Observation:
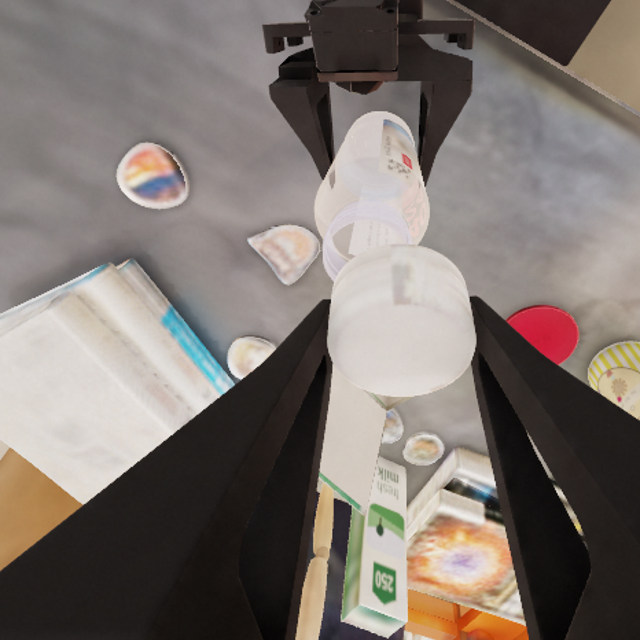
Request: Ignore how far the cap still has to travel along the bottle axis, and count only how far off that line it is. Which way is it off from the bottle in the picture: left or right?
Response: Right

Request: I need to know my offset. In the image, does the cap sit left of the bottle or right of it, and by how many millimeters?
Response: Right of it, 11.9 mm

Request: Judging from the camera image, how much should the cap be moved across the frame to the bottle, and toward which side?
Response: 11.9 mm toward the left

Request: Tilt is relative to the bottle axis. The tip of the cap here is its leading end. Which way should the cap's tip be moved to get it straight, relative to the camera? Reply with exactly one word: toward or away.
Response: away

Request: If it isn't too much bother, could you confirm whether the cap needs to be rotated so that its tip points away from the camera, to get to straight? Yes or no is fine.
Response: Yes

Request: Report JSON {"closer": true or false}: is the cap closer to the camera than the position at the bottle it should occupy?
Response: {"closer": true}
